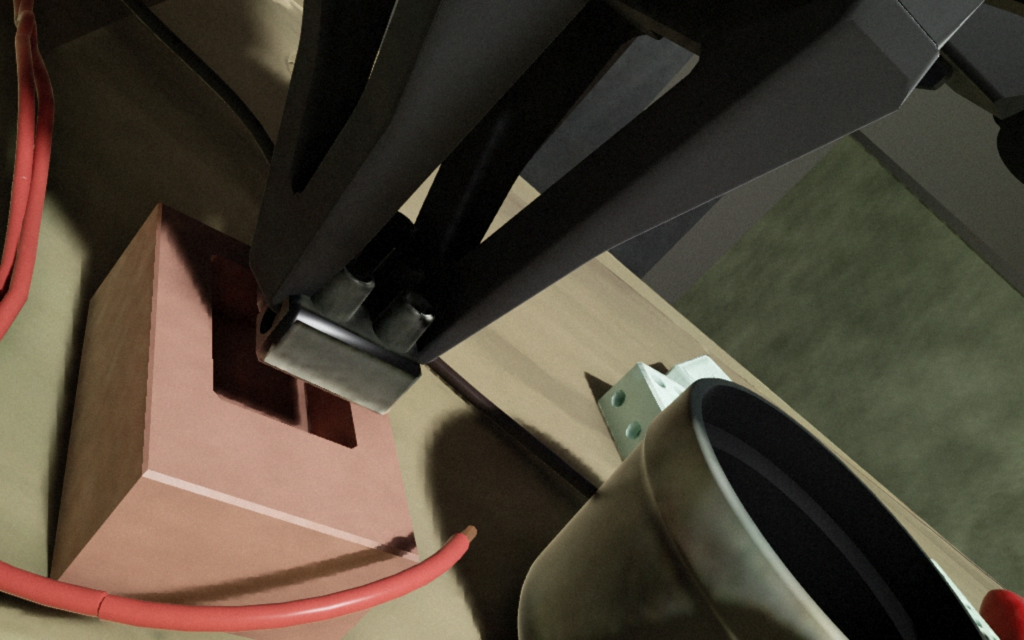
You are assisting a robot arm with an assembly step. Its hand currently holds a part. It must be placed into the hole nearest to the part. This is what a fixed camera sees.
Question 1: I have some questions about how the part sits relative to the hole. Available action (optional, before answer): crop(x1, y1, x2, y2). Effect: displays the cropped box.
crop(100, 240, 440, 580)
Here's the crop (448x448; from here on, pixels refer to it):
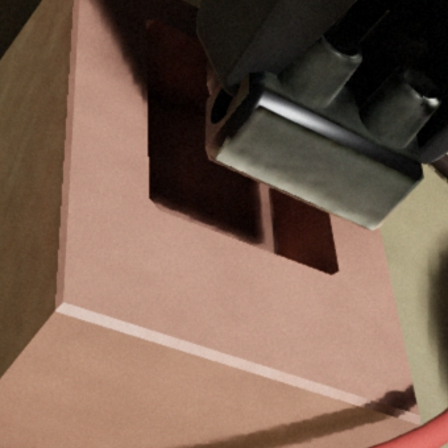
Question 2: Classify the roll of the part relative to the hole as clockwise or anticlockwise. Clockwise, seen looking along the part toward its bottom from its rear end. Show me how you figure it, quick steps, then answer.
Across its bottom, its midline runs from (201, 69) to (362, 148)
Matched to the hole, that would run from (201, 73) to (362, 144)
So it's rolled about 4° clockwise
Answer: Clockwise
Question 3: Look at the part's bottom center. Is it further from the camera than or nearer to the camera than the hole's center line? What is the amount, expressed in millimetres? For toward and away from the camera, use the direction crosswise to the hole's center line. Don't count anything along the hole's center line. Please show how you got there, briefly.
Bottom at (285, 110), hole at (239, 141)
Gap along the axis ≈ 6.9 mm
Pushed straight in, it lands at (250, 151)
Its miss has a component of 0.9 px nearer to the camera
Scale that way ≈ 4.61 px/mm
Offset = 0.9 / 4.61 = 0.2 mm
Answer: 0.2 mm nearer
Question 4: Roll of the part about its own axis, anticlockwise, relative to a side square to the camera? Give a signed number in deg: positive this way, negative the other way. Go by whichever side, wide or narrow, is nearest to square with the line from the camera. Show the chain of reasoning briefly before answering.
Across its bottom, its midline runs from (201, 69) to (362, 148)
Square to the camera, that would run from (209, 50) to (359, 168)
So it's rolled about 24° anticlockwise
Answer: 24
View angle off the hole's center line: 59°
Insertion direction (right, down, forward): [-0.64, 0.68, 0.36]
